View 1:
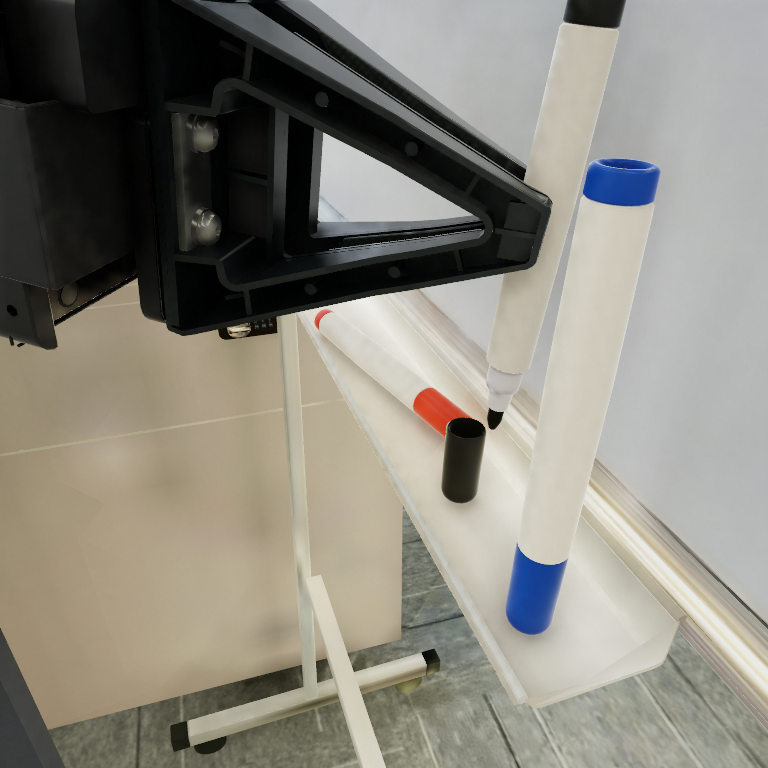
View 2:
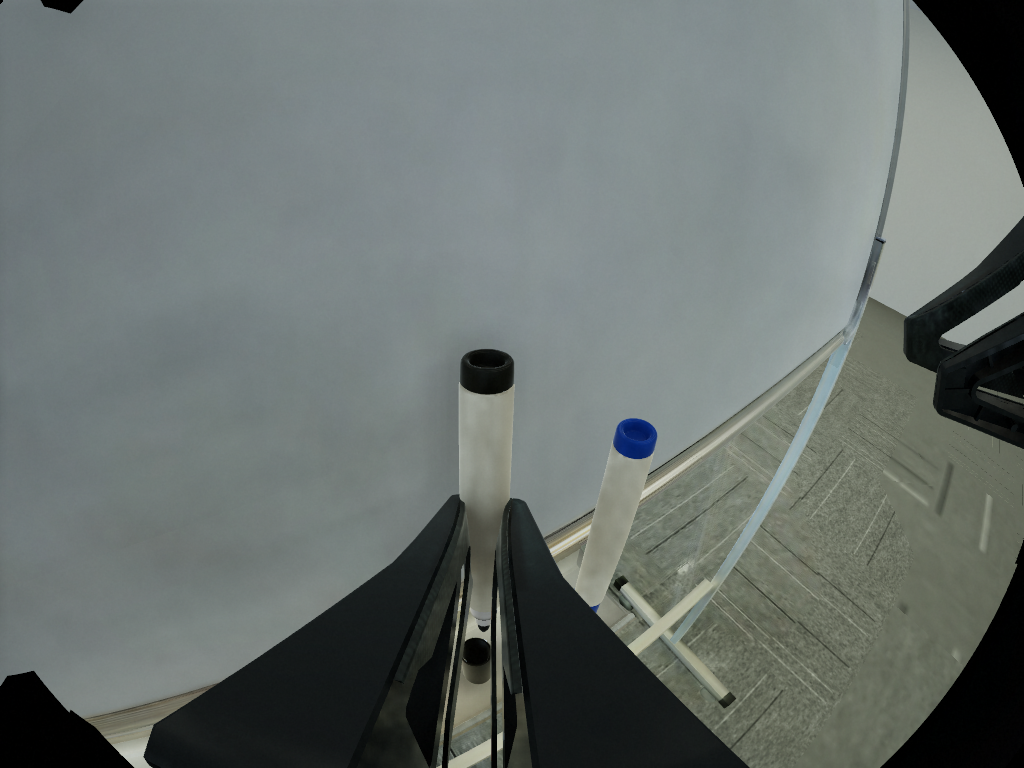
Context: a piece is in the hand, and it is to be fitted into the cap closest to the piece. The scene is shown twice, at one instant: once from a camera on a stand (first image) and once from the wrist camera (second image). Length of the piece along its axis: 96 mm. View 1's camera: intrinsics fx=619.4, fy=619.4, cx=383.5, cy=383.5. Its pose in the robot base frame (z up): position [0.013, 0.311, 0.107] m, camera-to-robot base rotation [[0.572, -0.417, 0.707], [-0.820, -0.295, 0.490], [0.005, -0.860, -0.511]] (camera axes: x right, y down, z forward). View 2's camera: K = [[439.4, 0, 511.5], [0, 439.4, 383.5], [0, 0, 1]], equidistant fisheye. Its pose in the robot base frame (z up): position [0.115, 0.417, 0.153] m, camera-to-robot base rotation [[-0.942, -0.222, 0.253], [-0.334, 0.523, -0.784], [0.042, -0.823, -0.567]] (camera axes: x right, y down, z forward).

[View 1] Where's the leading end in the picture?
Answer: (491, 428)
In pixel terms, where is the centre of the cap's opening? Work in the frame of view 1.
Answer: (466, 428)
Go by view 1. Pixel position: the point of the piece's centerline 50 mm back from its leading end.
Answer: (536, 243)
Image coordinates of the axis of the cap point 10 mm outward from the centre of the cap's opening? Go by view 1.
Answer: (469, 396)
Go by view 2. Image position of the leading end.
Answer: (483, 630)
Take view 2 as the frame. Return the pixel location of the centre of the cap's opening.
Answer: (475, 651)
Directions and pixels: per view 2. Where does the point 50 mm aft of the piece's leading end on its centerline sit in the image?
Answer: (484, 531)
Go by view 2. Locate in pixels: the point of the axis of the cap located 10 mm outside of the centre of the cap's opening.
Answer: (474, 640)
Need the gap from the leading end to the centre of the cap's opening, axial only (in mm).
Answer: 2.6 mm
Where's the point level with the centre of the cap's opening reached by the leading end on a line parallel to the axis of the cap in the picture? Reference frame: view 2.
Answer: (483, 633)
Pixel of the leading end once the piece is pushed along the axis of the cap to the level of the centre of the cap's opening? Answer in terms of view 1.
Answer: (490, 437)
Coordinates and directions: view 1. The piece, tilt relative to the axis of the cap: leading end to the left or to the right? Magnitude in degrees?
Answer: left, 6°
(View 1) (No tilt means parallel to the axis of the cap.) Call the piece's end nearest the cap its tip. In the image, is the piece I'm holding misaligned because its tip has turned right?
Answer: No
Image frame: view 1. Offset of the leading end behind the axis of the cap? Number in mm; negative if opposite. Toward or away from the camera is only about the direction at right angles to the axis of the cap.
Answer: -2.9
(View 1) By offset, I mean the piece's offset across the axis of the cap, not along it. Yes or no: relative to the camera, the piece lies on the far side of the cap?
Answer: No
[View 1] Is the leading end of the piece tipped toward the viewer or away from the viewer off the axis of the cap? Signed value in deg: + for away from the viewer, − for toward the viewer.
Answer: 1
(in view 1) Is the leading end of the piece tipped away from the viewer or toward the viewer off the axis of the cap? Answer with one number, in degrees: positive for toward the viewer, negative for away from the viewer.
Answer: -1
